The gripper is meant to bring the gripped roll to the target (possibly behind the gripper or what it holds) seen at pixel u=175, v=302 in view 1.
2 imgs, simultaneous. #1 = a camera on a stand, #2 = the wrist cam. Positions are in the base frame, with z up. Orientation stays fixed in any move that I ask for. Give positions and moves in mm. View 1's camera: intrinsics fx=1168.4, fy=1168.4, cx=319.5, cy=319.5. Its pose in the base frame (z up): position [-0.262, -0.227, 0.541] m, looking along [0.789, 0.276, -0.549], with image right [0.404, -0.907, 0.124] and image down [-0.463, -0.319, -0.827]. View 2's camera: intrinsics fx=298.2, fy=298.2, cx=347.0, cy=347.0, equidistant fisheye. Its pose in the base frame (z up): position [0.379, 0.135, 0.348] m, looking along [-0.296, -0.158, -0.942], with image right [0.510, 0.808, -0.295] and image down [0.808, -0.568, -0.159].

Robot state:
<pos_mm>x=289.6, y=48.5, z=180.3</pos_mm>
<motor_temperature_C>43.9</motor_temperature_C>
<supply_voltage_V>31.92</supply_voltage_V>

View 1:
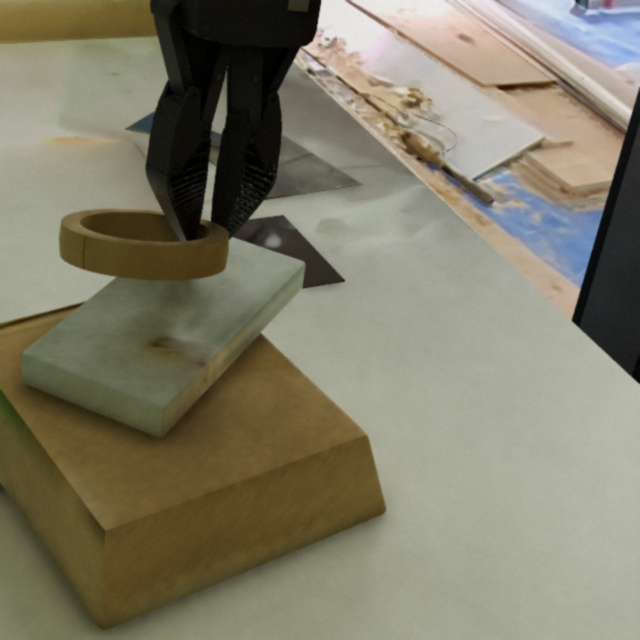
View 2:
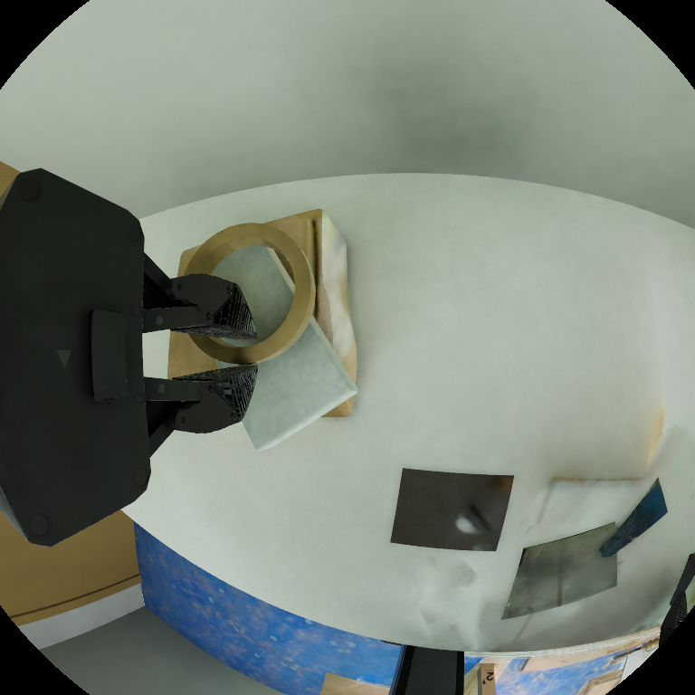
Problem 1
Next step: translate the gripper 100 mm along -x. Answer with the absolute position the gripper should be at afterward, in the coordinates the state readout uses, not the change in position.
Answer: x=189.6, y=48.5, z=180.3
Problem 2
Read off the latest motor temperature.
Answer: 43.9 C
